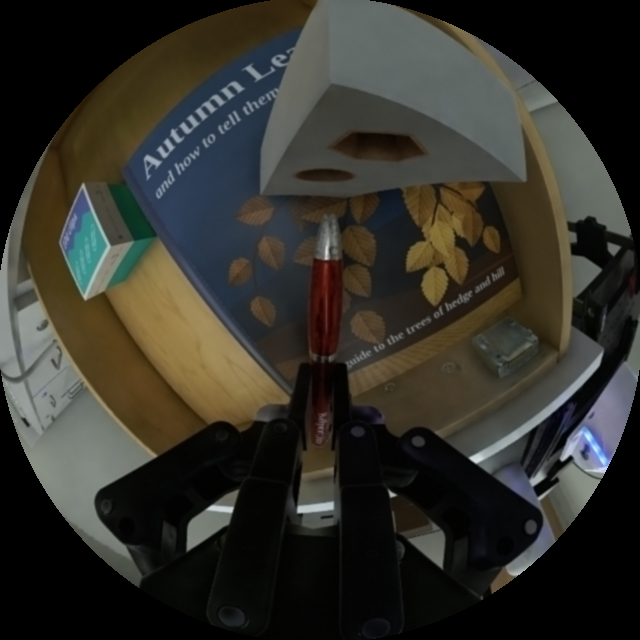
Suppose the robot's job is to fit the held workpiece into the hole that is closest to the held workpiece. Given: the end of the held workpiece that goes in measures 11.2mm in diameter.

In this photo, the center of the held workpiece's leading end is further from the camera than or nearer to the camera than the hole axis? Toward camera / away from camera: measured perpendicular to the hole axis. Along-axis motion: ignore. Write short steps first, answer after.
Leading end at (329, 213), hole at (324, 176)
Gap along the axis ≈ 11.1 mm
Pushed straight in, it lands at (329, 181)
Its miss has a component of 5.7 px further from the camera
Scale that way ≈ 0.64 px/mm
Offset = 5.7 / 0.64 = 8.9 mm
Final answer: Further
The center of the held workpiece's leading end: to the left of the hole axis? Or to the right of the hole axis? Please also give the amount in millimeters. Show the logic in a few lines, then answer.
Leading end at (329, 213), hole at (324, 176)
Gap along the axis ≈ 11.1 mm
Pushed straight in, it lands at (329, 181)
Its miss has a component of 5.3 px to the right
Scale that way ≈ 3.26 px/mm
Offset = 5.3 / 3.26 = 1.6 mm
Final answer: 1.6 mm right
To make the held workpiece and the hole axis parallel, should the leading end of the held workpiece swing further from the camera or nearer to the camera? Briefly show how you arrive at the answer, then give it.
Leading end at (329, 213)
50 mm back along its center line: (323, 341)
If it were straight, that would be at (327, 347)
The difference has a component of 5.1 px further from the camera
At about 1.24 px/mm, that's 5.1 / 1.24 = 4.1 mm
Its tail end leans asin(4.1 / 50) = 5° that way, so its leading end points nearer to the camera
Final answer: Further
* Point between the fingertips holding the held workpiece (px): (323, 378)
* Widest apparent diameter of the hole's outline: 58 px
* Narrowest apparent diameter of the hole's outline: 12 px
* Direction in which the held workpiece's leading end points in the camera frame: [0.03, -0.88, -0.48]
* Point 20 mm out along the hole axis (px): (324, 241)
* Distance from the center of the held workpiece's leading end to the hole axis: 9.1 mm
